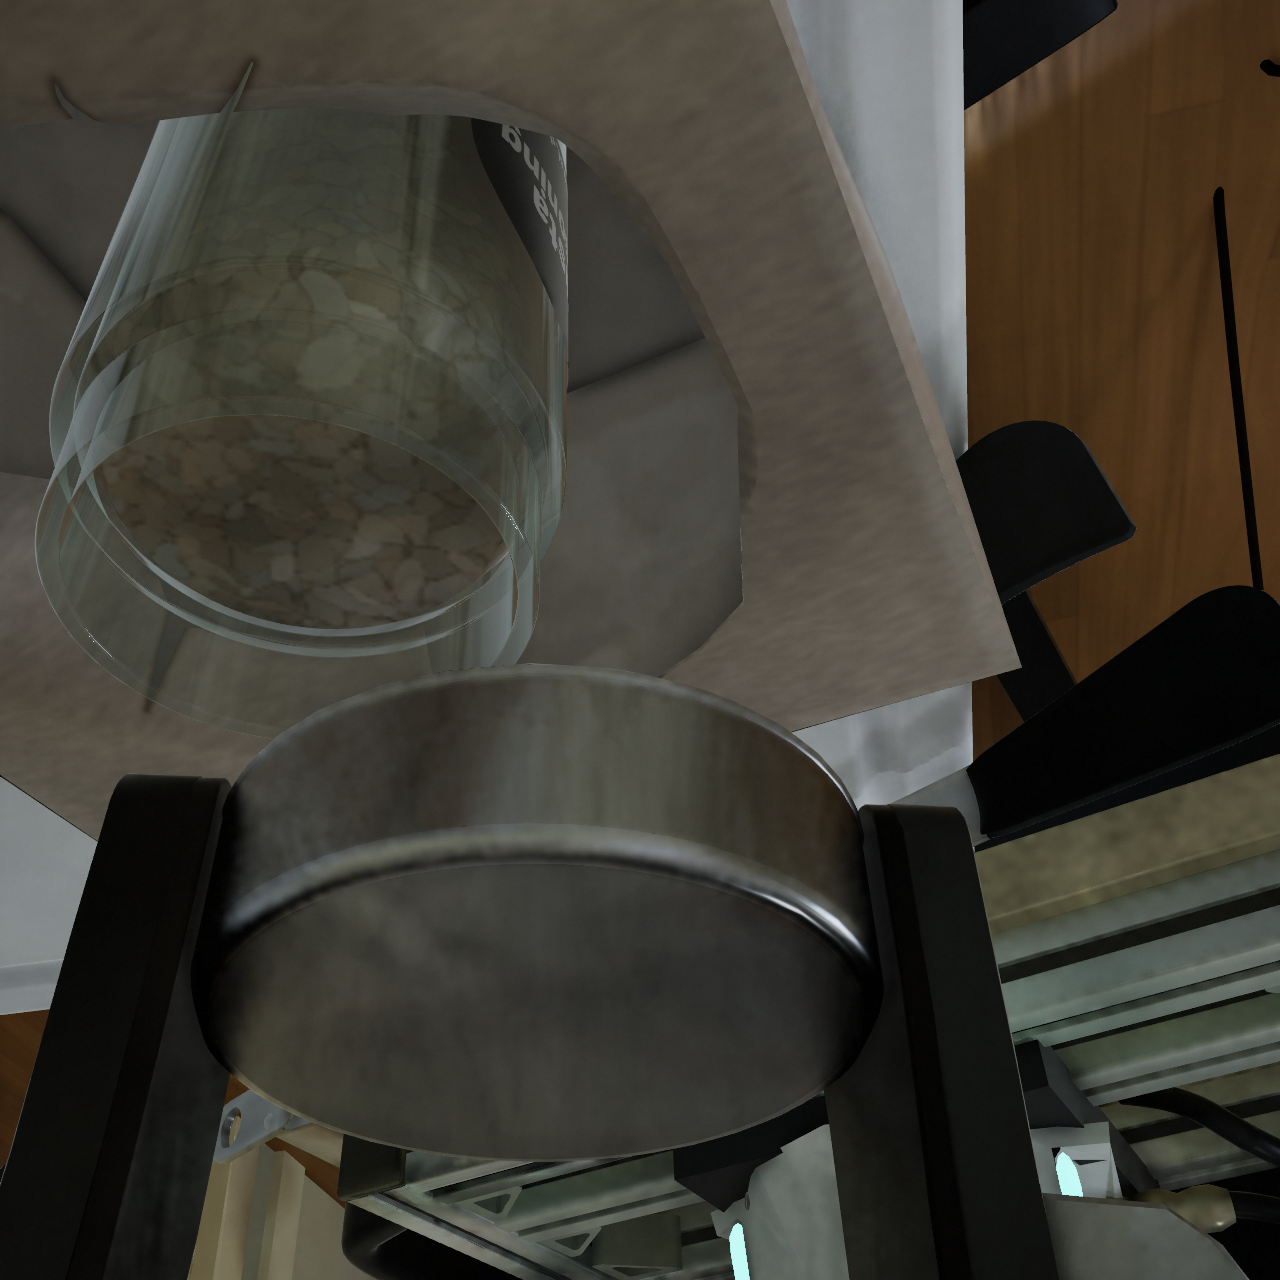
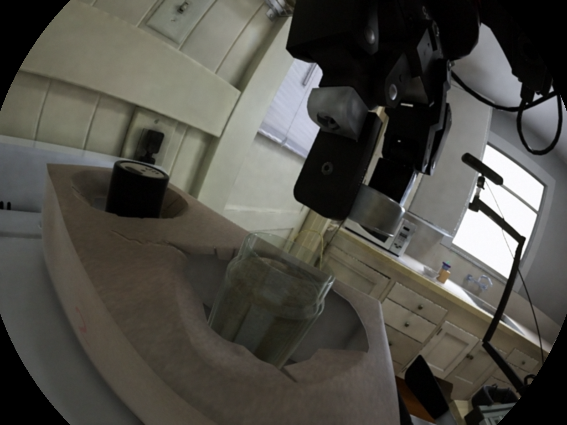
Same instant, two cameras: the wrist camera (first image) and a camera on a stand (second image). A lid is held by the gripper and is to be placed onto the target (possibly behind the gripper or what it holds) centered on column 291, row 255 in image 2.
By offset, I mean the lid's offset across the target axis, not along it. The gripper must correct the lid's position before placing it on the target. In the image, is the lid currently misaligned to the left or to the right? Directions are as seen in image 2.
To the right
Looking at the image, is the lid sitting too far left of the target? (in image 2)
No
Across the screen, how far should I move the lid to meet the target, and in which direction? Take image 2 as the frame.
13 mm to the left
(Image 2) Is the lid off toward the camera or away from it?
away
